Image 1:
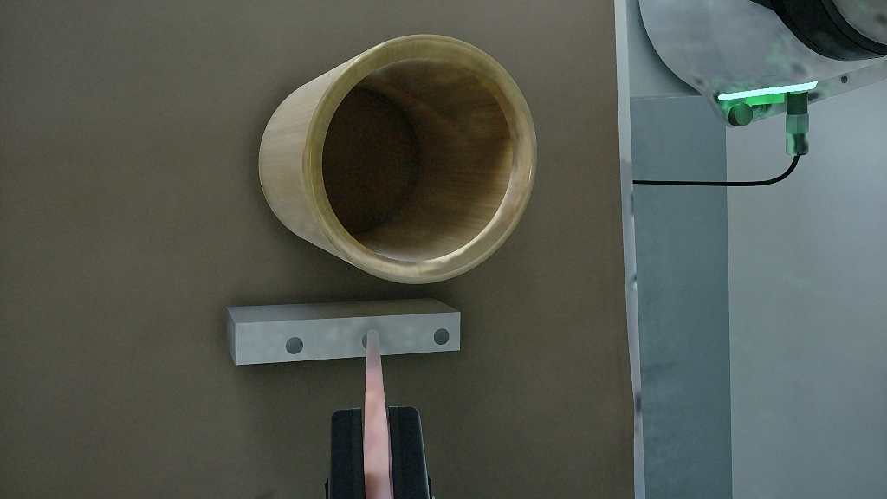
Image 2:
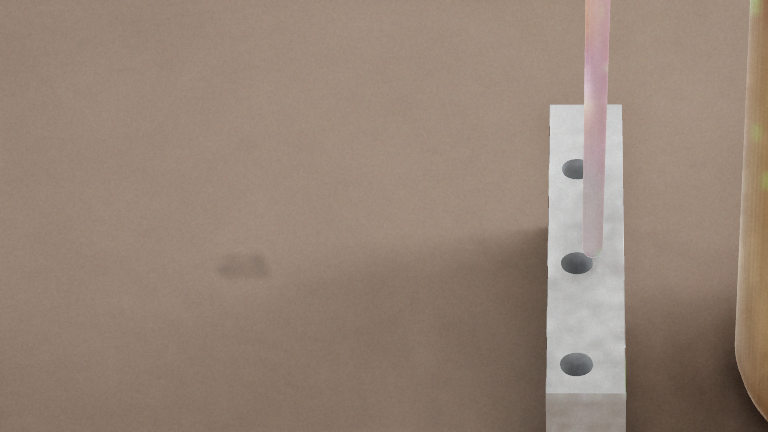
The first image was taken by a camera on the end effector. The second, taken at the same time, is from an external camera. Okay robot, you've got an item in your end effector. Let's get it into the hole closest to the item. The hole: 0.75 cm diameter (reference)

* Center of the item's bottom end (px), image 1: (372, 334)
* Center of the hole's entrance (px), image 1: (370, 341)
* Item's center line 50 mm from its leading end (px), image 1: (373, 358)
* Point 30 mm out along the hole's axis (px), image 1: (388, 355)
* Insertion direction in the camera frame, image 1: [-0.33, -0.10, 0.94]
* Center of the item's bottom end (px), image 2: (592, 255)
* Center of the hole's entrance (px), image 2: (576, 263)
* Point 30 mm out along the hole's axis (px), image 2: (576, 167)
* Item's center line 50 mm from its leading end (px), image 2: (596, 62)
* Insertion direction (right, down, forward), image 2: [0.05, 0.74, 0.68]
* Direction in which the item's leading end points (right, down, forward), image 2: [0.02, 0.88, 0.48]
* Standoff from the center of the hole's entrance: 2.9 mm
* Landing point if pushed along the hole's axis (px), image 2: (592, 264)
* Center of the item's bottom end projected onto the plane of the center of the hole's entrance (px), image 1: (371, 333)

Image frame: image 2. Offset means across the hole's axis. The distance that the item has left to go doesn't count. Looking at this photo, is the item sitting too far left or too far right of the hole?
It's sitting too far right.

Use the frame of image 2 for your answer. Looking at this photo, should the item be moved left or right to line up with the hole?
It should be moved left.

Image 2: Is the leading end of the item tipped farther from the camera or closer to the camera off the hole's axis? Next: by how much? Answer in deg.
Closer, 14°

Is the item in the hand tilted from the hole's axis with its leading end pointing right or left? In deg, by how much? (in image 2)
Left, 1°

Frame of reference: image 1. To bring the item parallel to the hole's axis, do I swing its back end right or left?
Right

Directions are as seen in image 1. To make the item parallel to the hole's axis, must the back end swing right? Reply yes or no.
Yes

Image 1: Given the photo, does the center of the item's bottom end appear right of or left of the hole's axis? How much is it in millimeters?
Right, 0.4 mm
